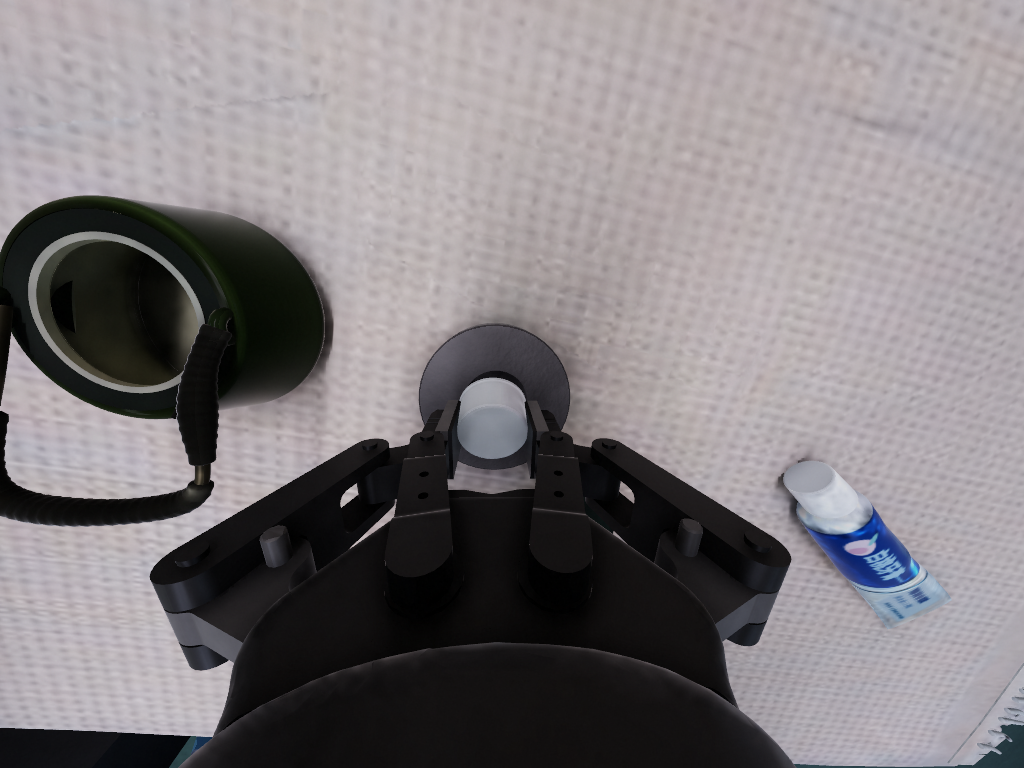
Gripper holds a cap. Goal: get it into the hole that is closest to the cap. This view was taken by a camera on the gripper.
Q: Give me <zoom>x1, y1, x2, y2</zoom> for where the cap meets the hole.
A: <zoom>430, 330, 560, 460</zoom>
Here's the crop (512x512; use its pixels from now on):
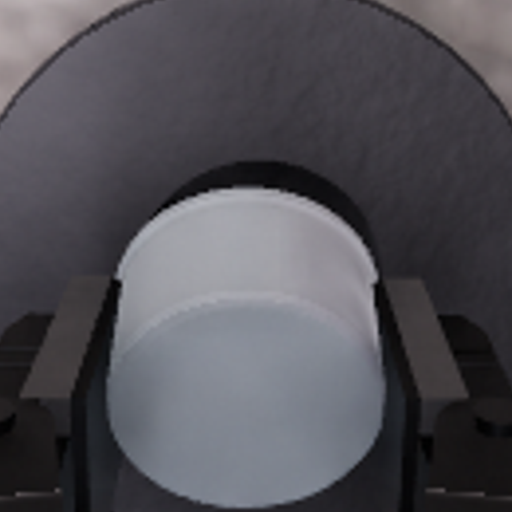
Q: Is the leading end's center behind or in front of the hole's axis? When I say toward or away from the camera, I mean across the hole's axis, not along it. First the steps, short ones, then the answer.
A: Leading end at (247, 300), hole at (259, 281)
Gap along the axis ≈ 14.6 mm
Pushed straight in, it lands at (246, 268)
Its miss has a component of 14.2 px toward the viewer
Scale that way ≈ 6.8 px/mm
Offset = 14.2 / 6.8 = 2.1 mm
So: in front
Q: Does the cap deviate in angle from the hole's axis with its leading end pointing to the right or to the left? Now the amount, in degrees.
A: right, 2 degrees
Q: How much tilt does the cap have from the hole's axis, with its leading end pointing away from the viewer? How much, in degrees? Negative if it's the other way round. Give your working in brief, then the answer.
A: Leading end at (247, 300)
20 mm back along its center line: (246, 402)
If it were straight, that would be at (249, 354)
The difference has a component of 50.9 px away from the viewer
At about 8.24 px/mm, that's 50.9 / 8.24 = 6.2 mm
Its back end leans asin(6.2 / 20) = 18° that way, so its leading end points toward the viewer
So: -18
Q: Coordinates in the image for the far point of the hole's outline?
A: (264, 397)
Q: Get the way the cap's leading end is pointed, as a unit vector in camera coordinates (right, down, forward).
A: [-0.05, -0.53, 0.85]
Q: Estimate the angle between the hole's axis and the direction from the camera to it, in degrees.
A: 17 degrees
